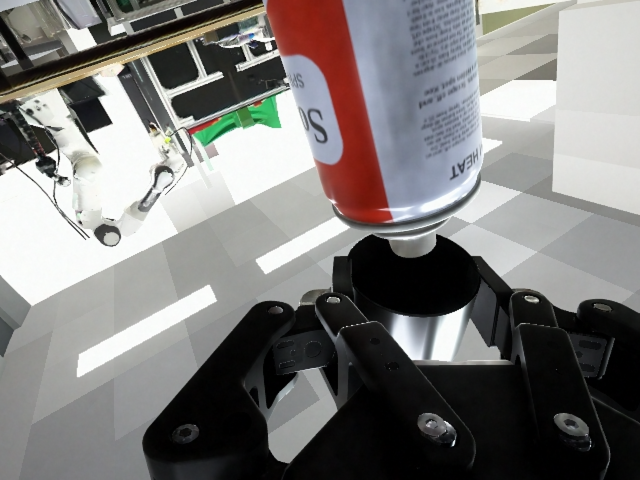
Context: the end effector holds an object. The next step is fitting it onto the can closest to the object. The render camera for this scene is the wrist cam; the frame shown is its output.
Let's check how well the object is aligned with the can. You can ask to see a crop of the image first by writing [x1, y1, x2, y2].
[320, 170, 500, 350]
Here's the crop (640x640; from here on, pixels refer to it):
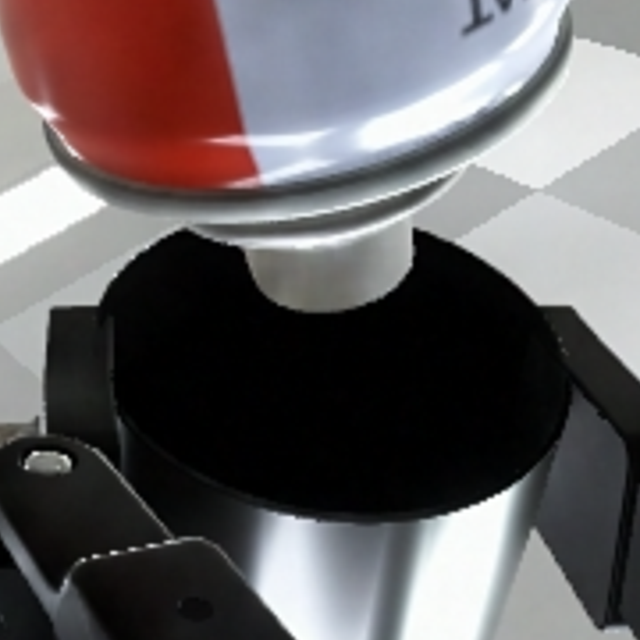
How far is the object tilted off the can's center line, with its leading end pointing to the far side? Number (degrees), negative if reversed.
-3
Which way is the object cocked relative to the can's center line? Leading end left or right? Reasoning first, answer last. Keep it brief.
Leading end at (324, 341)
30 mm back along its center line: (298, 520)
If it were straight, that would be at (363, 527)
The difference has a component of 62.8 px left
At about 8.13 px/mm, that's 62.8 / 8.13 = 7.7 mm
Its back end leans asin(7.7 / 30) = 15° that way, so its leading end points right
So: Right
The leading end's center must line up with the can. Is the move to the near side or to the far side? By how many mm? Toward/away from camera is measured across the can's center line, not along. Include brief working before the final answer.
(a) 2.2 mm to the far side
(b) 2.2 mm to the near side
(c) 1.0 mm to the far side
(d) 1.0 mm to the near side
Leading end at (324, 341), can at (334, 267)
Gap along the axis ≈ 11.4 mm
Pushed straight on, it lands at (307, 260)
Its miss has a component of 12.0 px to the far side
Scale that way ≈ 5.39 px/mm
Offset = 12.0 / 5.39 = 2.2 mm
So: b
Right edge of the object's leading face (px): (564, 345)
